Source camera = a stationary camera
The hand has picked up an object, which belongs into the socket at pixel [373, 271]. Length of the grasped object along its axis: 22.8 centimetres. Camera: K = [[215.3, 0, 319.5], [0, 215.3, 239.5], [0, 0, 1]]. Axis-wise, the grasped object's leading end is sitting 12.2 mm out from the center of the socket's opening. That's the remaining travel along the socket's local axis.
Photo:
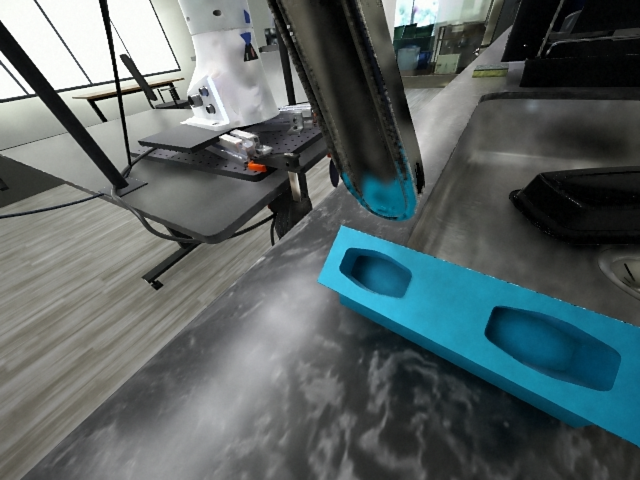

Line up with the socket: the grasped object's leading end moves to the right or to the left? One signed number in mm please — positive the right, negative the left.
-9.2
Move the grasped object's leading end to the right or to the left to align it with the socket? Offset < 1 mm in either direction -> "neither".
Left
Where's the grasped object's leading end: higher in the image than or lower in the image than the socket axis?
Higher
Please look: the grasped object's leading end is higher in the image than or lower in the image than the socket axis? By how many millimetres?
18.0 mm higher
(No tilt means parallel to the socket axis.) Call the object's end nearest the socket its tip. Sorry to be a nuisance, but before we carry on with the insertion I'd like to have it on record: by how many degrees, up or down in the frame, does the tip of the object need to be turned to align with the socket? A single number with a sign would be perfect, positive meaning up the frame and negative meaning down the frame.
+4°
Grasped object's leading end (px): [390, 211]
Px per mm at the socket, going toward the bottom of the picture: 2.6
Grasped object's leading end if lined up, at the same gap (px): [366, 266]
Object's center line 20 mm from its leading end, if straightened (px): [382, 182]
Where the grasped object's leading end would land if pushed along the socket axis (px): [394, 222]
